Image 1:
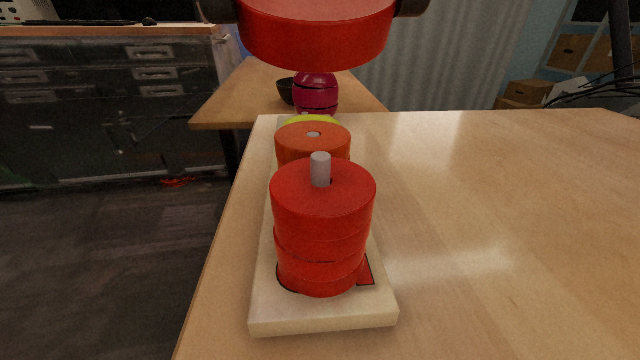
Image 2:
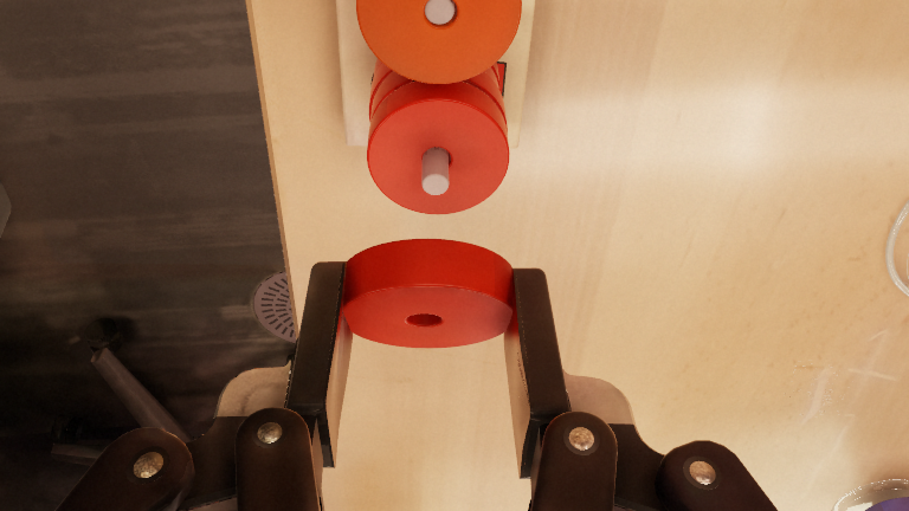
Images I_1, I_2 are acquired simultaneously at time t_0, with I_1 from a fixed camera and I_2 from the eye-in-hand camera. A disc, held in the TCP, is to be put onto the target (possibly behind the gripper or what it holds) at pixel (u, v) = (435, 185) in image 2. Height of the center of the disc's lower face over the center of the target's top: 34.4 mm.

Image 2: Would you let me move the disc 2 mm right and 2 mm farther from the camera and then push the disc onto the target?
No. Swing the disc's tail end 21.8° closer to the camera, pivoting on its leading end. Then make that move, and guide it straight on.
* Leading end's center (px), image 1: [314, 32]
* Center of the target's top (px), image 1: [320, 154]
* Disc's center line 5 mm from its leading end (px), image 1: [314, 10]
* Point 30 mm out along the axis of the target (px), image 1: [321, 52]
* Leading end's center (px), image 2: [428, 276]
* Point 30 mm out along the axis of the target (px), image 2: [436, 268]
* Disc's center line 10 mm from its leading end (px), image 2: [427, 319]
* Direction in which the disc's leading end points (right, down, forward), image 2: [-0.01, -0.90, 0.43]
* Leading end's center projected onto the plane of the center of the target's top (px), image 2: [428, 178]
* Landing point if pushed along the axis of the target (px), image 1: [314, 152]
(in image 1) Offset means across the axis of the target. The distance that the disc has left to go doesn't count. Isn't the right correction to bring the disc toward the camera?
Yes
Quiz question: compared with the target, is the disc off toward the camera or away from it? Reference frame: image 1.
Away from it
